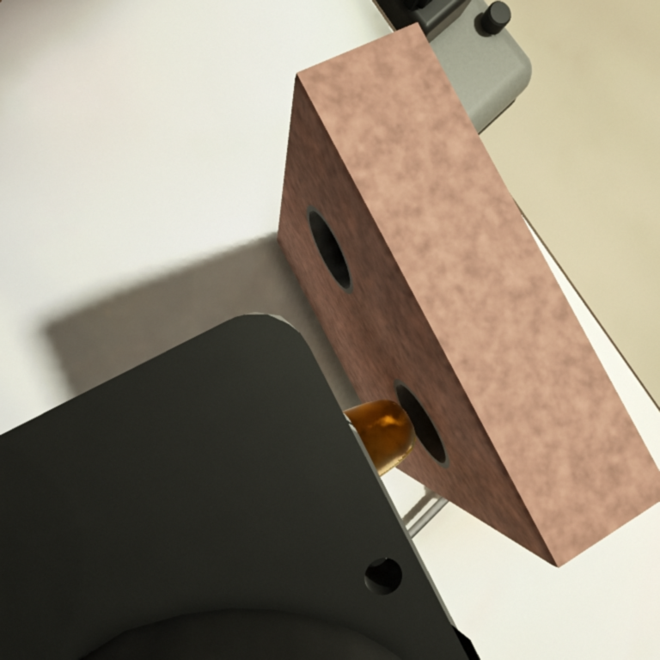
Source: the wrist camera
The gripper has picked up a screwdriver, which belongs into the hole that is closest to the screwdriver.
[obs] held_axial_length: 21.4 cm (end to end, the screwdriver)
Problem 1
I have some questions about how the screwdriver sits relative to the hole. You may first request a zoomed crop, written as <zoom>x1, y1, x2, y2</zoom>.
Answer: <zoom>320, 360, 500, 540</zoom>
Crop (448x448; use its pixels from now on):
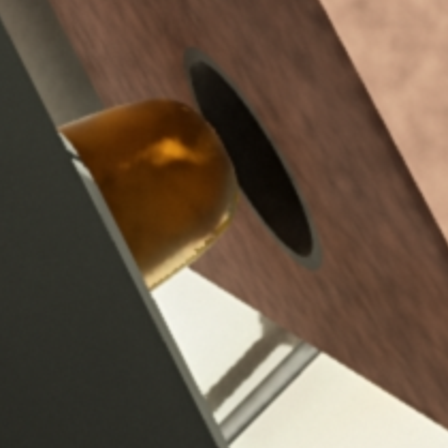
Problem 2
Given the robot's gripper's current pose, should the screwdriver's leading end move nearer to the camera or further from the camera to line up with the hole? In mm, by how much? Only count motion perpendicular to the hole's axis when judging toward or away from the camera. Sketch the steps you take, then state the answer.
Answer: Leading end at [219, 147], hole at [248, 157]
Gap along the axis ≈ 0.8 mm
Pushed straight in, it lands at [224, 144]
Its miss has a component of 14.2 px further from the camera
Scale that way ≈ 1.86 px/mm
Offset = 14.2 / 1.86 = 7.6 mm
Answer: 7.6 mm nearer
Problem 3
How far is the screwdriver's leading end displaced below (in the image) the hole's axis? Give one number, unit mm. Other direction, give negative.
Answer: -2.8
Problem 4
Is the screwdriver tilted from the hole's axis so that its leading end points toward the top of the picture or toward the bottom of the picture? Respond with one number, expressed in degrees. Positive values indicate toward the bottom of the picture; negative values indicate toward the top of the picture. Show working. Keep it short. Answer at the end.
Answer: Leading end at [219, 147]
10 mm back along its center line: [148, 185]
If it were straight, that would be at [149, 186]
The difference has a component of 1.3 px toward the top of the picture
At about 8.4 px/mm, that's 1.3 / 8.4 = 0.2 mm
Its rear end leans asin(0.2 / 10) = 1° that way, so its leading end points toward the bottom of the picture
Answer: 1
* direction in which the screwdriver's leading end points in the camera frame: [0.88, -0.44, 0.14]
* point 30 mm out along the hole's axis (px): [24, 285]
